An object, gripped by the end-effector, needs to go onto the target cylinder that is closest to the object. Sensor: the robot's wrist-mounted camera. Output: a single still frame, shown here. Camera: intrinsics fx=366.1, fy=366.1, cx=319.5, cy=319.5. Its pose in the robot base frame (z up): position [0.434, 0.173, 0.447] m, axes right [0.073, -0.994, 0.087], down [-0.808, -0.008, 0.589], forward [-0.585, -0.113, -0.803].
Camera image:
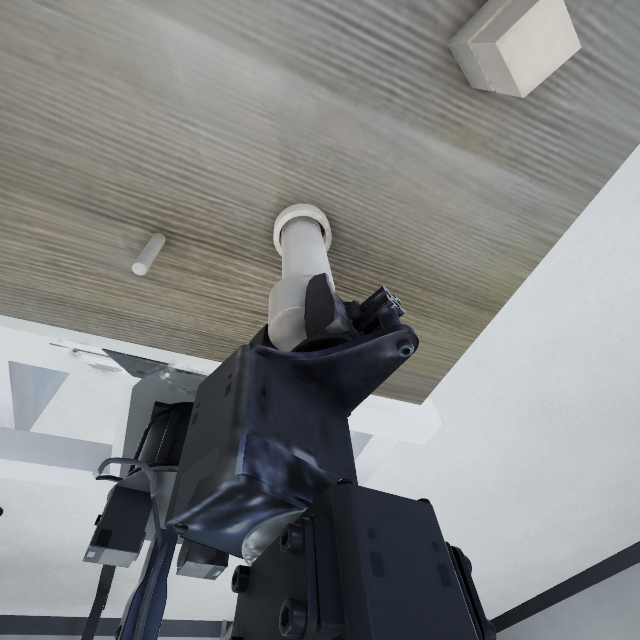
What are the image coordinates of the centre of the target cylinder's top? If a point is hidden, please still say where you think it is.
(309,297)
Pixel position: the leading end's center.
(296,299)
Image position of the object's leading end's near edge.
(294,275)
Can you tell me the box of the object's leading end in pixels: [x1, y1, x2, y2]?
[269, 275, 324, 321]
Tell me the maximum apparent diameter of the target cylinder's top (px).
53
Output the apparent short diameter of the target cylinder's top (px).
45
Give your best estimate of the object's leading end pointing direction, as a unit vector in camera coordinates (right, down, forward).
[-0.10, -0.58, 0.81]
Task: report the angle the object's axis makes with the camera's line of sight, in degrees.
33
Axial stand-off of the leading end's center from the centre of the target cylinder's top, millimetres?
1.7 mm
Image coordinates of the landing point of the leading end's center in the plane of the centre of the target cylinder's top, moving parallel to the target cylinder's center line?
(296,297)
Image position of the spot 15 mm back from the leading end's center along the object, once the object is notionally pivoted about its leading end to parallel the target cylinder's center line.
(297,315)
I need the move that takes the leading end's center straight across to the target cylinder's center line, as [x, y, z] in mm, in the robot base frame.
[0.0, -6.9, 0.0]
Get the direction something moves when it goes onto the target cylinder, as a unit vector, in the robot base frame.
[0.00, 0.00, -1.00]
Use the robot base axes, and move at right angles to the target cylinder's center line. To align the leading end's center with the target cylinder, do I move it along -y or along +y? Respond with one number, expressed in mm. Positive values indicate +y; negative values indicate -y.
-6.9
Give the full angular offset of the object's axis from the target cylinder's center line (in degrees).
1
